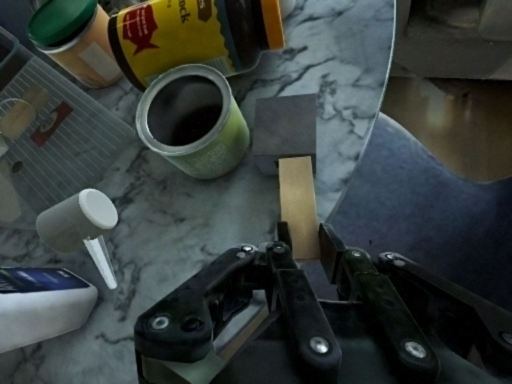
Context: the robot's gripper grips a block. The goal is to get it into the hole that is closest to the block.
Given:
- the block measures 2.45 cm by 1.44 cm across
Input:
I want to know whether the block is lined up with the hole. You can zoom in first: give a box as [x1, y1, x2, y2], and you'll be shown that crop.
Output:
[190, 110, 370, 290]
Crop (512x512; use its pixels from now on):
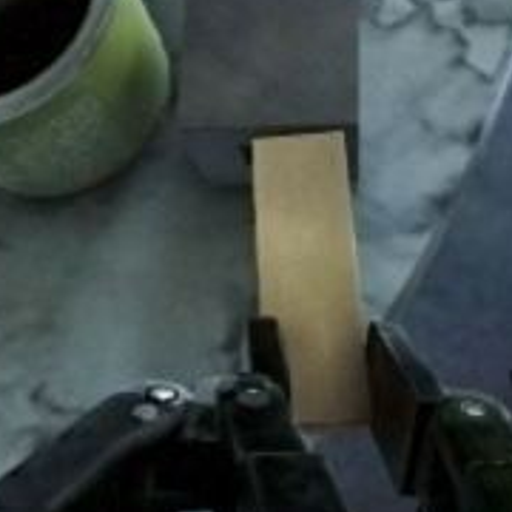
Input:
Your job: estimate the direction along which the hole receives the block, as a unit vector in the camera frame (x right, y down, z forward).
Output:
[0.06, -0.96, 0.26]
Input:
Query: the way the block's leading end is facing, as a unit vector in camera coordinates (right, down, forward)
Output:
[0.00, -0.92, 0.39]
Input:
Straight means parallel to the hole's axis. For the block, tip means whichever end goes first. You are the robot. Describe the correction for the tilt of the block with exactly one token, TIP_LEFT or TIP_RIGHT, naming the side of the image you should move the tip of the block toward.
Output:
TIP_RIGHT
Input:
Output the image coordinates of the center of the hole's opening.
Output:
(285, 154)
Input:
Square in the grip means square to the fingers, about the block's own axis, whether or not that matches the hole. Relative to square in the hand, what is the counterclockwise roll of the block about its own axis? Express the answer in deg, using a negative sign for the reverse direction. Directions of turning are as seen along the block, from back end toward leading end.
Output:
11.4
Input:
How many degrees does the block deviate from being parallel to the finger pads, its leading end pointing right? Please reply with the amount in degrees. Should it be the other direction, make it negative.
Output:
-3.3
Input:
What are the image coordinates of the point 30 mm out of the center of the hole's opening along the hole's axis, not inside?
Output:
(282, 252)
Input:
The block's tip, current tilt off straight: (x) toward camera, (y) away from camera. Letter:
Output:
y
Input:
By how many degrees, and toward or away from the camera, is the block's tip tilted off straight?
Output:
7.2 degrees, away from the camera.
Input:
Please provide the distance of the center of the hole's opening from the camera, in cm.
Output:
21.5 cm
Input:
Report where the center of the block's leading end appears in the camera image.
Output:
(297, 147)
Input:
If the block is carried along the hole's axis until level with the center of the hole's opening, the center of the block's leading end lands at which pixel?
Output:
(297, 134)
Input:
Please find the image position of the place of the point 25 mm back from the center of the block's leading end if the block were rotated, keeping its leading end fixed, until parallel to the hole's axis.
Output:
(295, 235)
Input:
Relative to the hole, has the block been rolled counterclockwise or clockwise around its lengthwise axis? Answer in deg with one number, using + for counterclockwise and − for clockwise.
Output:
-2.9
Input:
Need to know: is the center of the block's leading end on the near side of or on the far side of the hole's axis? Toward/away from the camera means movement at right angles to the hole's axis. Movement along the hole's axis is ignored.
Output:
near side
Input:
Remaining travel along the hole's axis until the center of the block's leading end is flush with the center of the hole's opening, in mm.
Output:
3.9 mm
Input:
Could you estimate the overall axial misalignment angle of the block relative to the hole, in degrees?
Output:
8.6°
